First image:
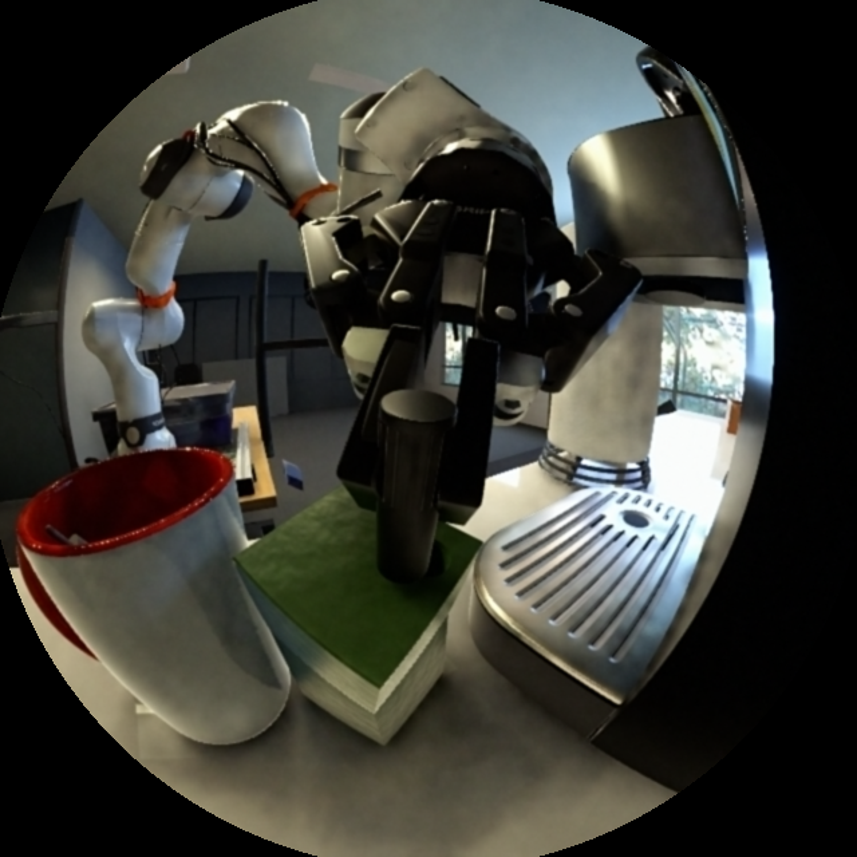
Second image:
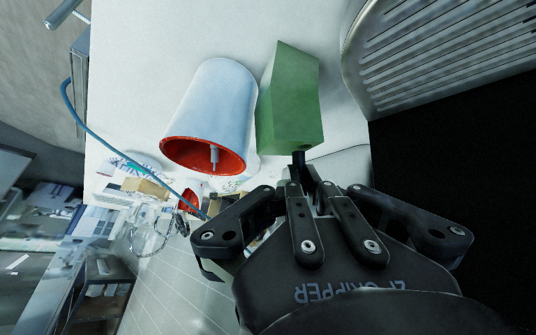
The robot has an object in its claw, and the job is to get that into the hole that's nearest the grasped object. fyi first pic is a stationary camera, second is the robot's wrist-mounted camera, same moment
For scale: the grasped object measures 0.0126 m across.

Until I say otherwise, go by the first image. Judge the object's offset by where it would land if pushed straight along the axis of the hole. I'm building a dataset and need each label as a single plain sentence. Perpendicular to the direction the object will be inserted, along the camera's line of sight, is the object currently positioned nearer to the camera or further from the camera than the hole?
It is positioned nearer to the camera.
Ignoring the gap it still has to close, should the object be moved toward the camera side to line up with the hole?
No
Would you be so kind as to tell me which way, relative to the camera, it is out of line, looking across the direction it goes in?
Toward the camera
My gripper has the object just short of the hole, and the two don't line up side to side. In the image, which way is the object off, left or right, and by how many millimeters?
Left, 5.2 mm
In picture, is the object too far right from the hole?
No
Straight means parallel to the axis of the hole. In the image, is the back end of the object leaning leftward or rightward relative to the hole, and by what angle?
Leftward, 3.2°
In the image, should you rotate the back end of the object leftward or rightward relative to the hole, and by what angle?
Rightward, 3.2°
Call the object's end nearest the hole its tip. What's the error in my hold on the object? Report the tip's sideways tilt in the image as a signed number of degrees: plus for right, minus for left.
3.2°
